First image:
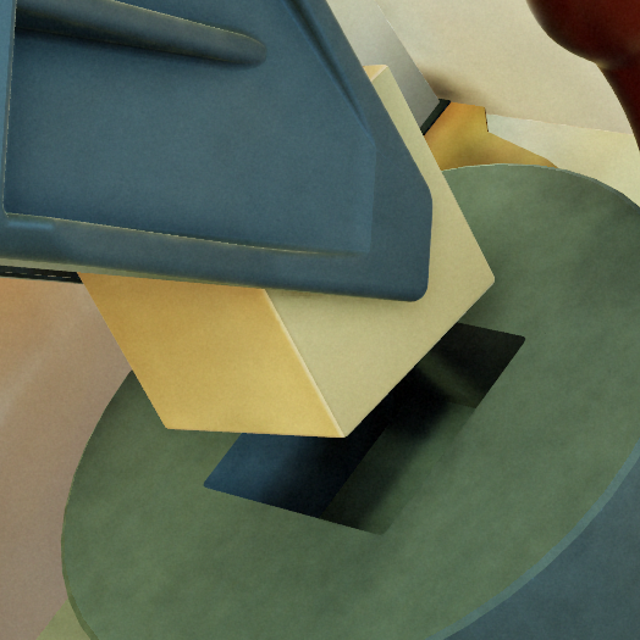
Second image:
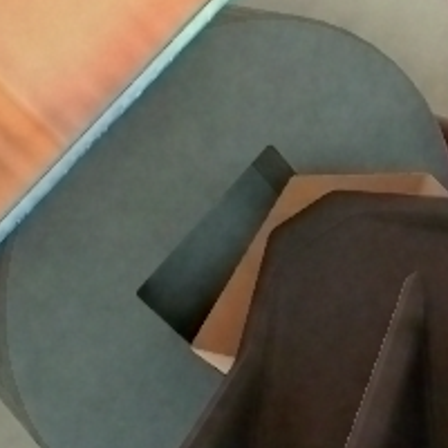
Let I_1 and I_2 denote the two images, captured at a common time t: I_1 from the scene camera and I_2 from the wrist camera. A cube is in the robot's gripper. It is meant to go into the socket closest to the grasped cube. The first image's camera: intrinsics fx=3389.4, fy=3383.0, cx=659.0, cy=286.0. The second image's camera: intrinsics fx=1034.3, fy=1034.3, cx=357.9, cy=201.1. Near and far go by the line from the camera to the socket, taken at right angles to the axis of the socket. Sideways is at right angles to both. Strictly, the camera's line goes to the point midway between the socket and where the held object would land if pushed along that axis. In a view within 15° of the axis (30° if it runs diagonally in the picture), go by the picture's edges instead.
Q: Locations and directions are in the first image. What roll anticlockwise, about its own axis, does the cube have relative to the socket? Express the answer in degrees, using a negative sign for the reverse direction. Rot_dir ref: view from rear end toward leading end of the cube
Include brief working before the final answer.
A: Across its leading end, its midline runs from (252, 435) to (406, 279)
Matched to the socket, that would run from (245, 434) to (413, 280)
So it's rolled about 5° anticlockwise
So: +5
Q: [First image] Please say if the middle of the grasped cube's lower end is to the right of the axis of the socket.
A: Yes
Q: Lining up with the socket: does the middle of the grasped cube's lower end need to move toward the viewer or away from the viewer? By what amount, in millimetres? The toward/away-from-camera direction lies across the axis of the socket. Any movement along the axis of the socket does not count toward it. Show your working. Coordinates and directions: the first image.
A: The first image: leading end at (331, 355), socket at (363, 412)
The second image: leading end at (310, 313), socket at (263, 277)
Let g be the gap along the axis, d the offset away from the first image's camera, and s the offset to the right in the first image
s ≈ 0.8 mm
In the first image it looks 7.3 mm out along the axis: 0.79 g + 0.61 d = 7.3
In the second image it looks 8.7 mm out along the axis: 0.58 g - 0.61 d + 0.54 s = 8.7
Solving: g = 11.4 mm, d = -2.7 mm
So: 2.7 mm away
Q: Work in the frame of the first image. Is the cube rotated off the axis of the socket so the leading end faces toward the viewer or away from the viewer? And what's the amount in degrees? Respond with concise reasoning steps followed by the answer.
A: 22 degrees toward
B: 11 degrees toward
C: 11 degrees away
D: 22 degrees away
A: Leading end at (331, 355)
10 mm back along its center line: (293, 284)
If it were straight, that would be at (289, 297)
The difference has a component of 10.0 px away from the viewer
At about 5.19 px/mm, that's 10.0 / 5.19 = 1.9 mm
Its rear end leans asin(1.9 / 10) = 11° that way, so its leading end points toward the viewer
So: B
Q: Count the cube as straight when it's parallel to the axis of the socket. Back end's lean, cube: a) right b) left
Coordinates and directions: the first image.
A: a
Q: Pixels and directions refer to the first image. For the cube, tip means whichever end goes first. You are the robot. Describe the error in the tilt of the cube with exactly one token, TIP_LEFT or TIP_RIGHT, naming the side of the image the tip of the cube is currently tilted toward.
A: TIP_LEFT
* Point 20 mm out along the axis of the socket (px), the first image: (280, 297)
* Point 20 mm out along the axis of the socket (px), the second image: (336, 318)
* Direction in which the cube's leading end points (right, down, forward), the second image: [-0.63, -0.01, 0.78]
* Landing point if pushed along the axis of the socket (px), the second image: (271, 291)
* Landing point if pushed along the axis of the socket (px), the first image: (377, 419)
